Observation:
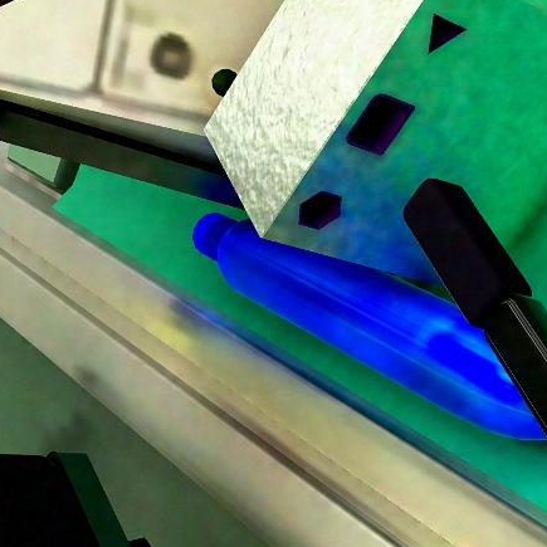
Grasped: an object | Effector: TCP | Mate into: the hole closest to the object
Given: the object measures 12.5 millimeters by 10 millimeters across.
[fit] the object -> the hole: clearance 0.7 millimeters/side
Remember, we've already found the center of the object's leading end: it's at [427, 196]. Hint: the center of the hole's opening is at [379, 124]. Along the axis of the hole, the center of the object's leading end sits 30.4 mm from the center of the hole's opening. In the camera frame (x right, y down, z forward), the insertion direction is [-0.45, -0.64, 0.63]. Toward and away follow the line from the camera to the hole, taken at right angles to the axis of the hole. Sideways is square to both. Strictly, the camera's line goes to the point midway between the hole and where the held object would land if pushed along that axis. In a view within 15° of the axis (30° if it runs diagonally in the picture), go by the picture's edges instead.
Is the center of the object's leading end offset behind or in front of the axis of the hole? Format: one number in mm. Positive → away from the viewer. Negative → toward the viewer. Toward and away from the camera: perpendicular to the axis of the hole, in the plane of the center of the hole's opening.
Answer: -2.2
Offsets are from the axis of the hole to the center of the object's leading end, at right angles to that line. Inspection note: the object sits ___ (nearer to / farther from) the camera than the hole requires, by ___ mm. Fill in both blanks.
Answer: Nearer to, 2.2 mm
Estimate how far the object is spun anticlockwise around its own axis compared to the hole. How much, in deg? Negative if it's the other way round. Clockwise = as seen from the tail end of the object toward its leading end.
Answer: 2
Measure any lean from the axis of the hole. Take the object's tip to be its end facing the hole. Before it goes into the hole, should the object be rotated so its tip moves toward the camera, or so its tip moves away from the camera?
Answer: It should be rotated so its tip moves away from the camera.
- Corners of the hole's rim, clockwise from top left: [377, 94], [412, 108], [381, 153], [346, 140]
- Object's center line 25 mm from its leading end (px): [476, 271]
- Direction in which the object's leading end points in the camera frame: [-0.44, -0.67, 0.59]
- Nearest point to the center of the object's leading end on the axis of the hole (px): [432, 200]
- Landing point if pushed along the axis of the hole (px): [374, 119]
